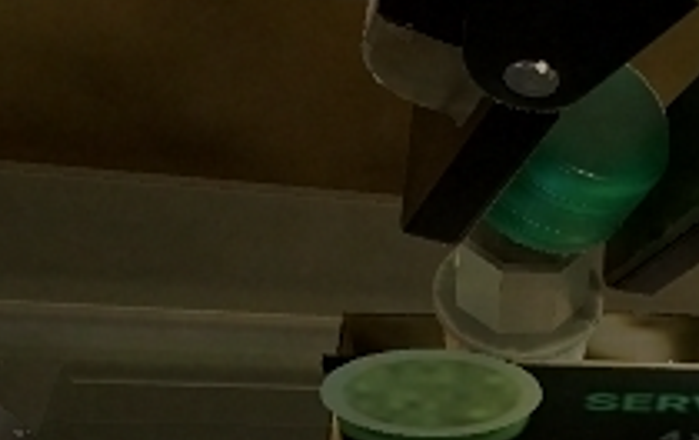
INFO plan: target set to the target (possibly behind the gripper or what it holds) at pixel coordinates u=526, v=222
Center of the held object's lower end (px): (540, 178)
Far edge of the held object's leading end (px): (550, 113)
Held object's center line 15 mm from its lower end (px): (586, 116)
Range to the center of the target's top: 14.8 cm
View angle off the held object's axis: 43°
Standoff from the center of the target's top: 7 mm
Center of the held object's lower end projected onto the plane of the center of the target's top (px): (537, 213)
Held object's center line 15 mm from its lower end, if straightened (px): (549, 94)
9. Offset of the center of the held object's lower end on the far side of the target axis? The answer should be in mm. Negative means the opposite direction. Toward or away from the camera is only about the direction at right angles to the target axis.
2
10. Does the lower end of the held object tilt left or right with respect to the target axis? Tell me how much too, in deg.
Left, 20°
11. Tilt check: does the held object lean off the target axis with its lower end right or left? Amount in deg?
Left, 20°
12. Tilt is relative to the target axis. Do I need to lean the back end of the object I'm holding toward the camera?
No.
